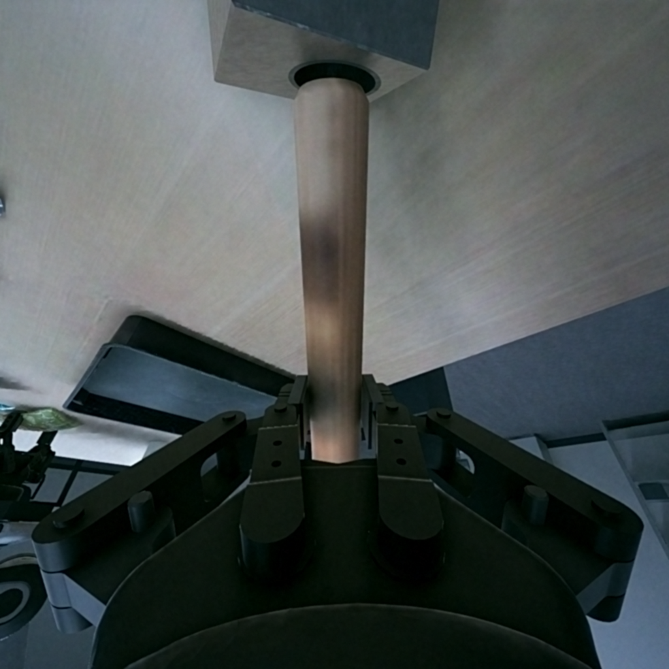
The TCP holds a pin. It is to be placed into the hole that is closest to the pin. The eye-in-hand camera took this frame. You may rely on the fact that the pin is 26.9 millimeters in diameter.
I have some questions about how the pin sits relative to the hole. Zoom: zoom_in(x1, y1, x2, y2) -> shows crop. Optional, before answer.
zoom_in(140, 0, 510, 370)
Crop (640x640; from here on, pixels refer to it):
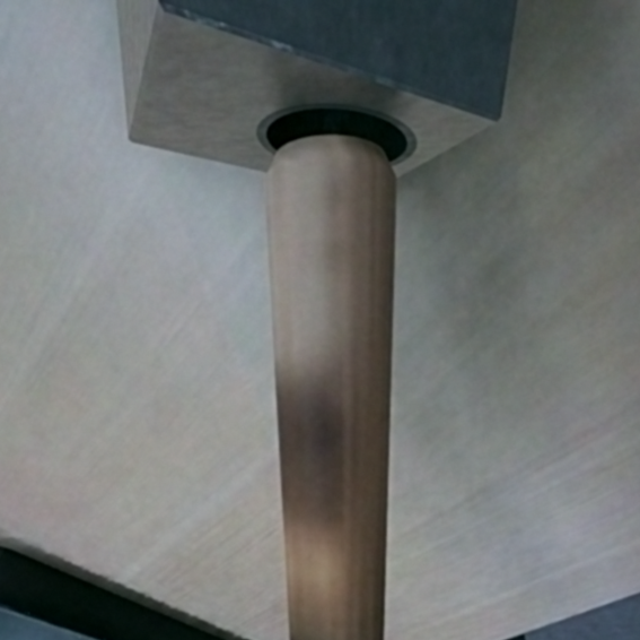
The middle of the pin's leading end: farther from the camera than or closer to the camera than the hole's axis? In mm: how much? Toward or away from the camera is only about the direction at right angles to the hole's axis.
closer, 2.8 mm
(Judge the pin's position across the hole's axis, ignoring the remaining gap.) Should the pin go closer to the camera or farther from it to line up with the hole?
Farther
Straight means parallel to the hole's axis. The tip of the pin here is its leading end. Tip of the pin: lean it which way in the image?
Right
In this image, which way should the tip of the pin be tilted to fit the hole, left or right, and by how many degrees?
Right, 3.7 degrees
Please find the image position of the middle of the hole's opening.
(336, 142)
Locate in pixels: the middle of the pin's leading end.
(330, 159)
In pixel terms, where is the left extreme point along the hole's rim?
(266, 137)
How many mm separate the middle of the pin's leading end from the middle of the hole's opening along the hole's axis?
3.6 mm
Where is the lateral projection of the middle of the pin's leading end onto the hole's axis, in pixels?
(336, 164)
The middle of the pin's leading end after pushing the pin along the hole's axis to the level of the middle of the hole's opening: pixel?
(331, 136)
